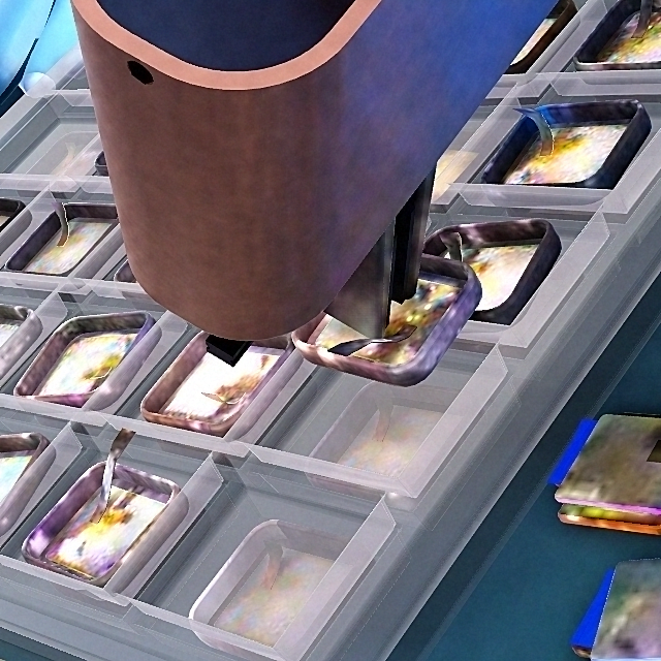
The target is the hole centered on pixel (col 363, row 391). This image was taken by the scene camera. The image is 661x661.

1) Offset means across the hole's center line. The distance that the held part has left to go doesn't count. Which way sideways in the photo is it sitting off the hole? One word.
right
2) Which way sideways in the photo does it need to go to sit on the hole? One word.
left
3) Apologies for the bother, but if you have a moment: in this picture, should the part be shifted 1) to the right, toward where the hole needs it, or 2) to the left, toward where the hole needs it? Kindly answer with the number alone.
2
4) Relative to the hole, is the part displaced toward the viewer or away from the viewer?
Away from the viewer
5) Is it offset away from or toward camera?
Away
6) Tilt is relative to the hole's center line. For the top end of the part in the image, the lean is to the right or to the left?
right
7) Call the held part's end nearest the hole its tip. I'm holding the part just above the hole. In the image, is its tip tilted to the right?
No
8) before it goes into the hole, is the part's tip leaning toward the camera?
no
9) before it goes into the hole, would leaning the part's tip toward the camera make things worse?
no
